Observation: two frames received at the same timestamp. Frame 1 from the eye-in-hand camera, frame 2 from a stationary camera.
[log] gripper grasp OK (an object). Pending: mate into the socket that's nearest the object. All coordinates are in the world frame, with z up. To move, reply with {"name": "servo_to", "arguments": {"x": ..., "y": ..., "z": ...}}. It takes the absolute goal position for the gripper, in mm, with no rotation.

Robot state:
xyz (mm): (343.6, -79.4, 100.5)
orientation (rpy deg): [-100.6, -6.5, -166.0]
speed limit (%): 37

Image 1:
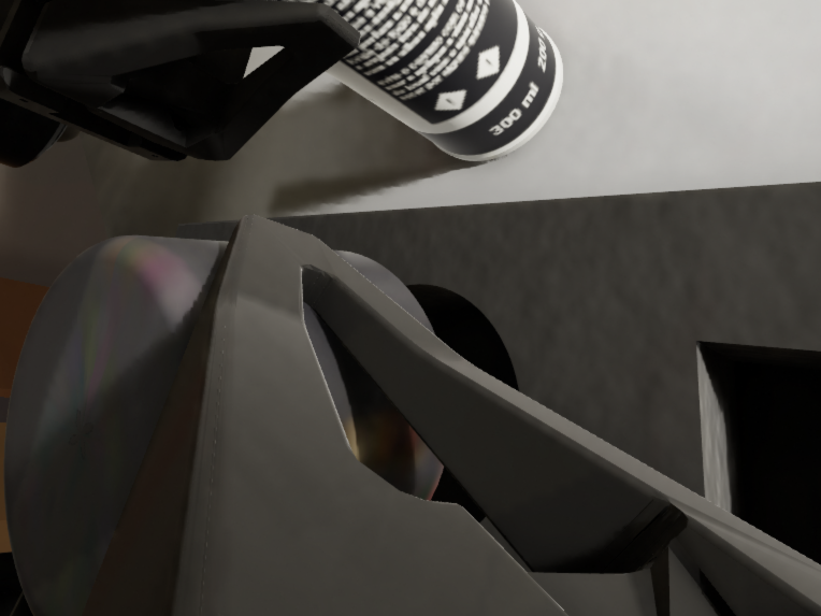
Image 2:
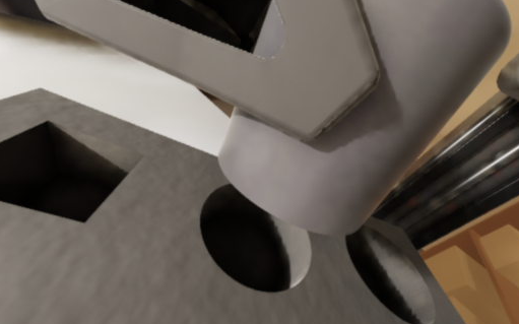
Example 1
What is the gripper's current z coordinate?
100.5 mm
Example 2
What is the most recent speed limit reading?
37%
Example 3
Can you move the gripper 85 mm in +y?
{"name": "servo_to", "arguments": {"x": 343.6, "y": 5.6, "z": 100.5}}
